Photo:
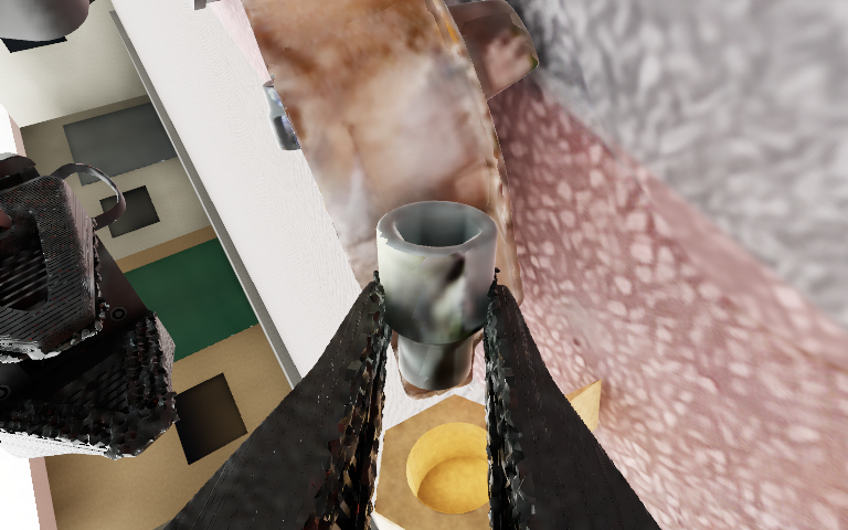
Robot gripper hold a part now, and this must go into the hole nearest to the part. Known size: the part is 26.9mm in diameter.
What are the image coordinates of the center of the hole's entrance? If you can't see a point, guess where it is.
(455, 464)
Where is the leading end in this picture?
(434, 365)
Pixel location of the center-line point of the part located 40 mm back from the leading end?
(436, 234)
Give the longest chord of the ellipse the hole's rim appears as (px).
100 px
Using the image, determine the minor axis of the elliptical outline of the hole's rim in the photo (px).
91 px
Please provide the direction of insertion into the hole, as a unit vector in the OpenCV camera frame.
[0.16, 0.82, 0.56]
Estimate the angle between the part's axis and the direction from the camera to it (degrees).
46°
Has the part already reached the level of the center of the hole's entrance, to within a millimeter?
no
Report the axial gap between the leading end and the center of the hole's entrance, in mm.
42.5 mm
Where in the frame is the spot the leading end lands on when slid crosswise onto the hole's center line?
(436, 371)
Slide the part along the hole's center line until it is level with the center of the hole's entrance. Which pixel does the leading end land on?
(453, 457)
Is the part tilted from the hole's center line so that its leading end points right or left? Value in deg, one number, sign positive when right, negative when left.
-9
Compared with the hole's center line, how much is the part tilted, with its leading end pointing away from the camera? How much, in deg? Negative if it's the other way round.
-1
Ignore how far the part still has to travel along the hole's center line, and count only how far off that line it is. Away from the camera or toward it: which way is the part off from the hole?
away
